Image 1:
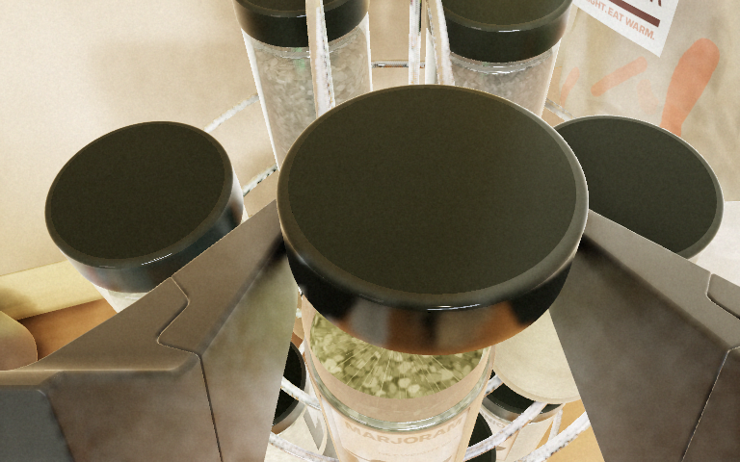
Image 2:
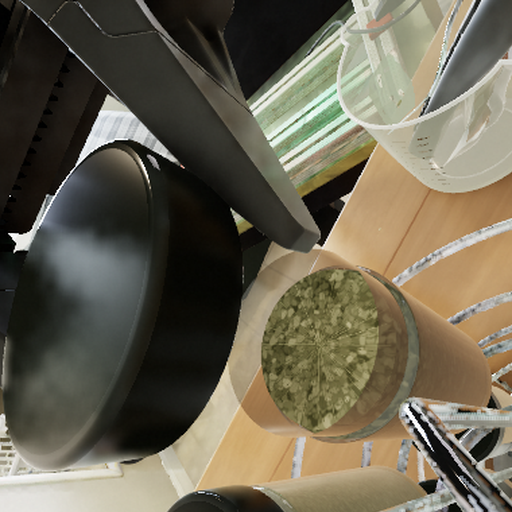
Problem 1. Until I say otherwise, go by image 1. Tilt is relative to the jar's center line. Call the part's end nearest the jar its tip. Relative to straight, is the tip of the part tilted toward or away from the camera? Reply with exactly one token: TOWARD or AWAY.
TOWARD
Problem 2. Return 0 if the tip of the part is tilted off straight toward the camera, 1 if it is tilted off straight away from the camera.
0
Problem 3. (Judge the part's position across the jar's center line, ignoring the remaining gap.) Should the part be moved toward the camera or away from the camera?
away from the camera
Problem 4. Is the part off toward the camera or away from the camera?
toward the camera
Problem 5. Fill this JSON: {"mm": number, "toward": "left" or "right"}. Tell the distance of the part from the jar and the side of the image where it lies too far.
{"mm": 4.8, "toward": "right"}
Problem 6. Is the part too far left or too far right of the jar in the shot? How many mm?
Right, 4.8 mm
